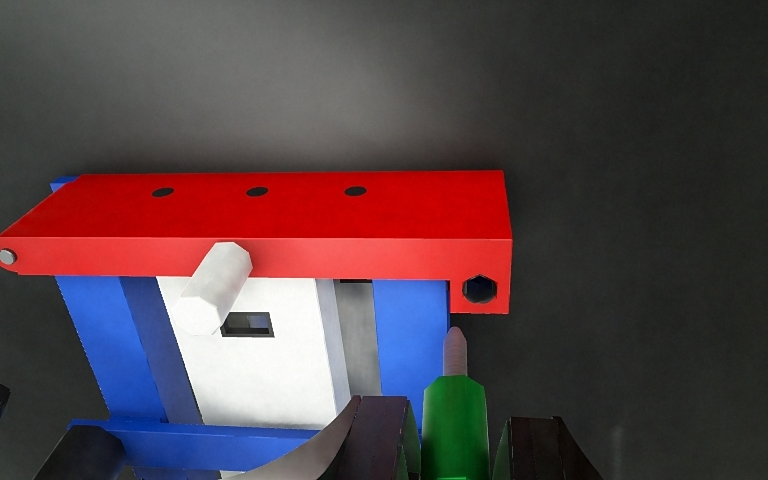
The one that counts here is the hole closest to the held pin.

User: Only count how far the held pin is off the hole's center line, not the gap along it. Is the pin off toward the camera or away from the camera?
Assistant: away from the camera
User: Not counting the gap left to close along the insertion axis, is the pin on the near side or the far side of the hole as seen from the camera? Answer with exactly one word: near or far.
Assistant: far
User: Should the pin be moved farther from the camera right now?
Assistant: No
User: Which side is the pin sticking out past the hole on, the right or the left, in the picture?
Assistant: left
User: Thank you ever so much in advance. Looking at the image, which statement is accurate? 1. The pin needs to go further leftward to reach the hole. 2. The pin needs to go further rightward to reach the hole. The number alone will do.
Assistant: 2
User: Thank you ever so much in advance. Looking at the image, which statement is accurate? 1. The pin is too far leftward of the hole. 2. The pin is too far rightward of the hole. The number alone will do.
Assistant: 1
